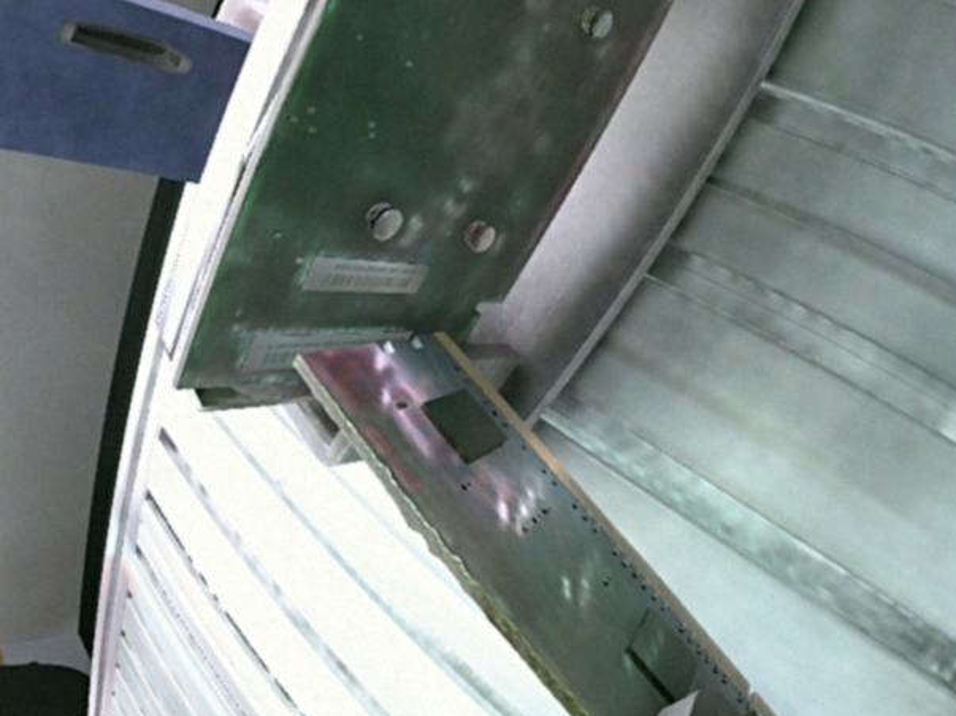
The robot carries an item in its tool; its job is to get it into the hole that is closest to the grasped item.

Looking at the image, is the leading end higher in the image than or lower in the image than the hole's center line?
Lower
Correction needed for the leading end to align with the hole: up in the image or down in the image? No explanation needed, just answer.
Up
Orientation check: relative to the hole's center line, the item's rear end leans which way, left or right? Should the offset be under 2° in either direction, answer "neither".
Right
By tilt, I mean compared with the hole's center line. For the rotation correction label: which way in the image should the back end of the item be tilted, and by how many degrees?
Left, 4°
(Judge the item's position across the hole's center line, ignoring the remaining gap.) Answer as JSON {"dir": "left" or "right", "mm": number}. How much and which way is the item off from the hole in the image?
{"dir": "right", "mm": 1.4}
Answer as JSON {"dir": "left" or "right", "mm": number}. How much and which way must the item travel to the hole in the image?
{"dir": "left", "mm": 1.4}
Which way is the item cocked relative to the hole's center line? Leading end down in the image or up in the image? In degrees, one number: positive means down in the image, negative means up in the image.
-10
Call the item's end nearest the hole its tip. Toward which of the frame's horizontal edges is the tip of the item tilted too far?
Toward the top edge
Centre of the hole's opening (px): (128, 46)
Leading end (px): (379, 344)
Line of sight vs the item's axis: 69°
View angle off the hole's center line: 20°
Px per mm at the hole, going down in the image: 3.1
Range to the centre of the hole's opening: 18.2 cm
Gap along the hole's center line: 130.1 mm
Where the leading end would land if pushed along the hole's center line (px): (134, 50)
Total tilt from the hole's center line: 11°
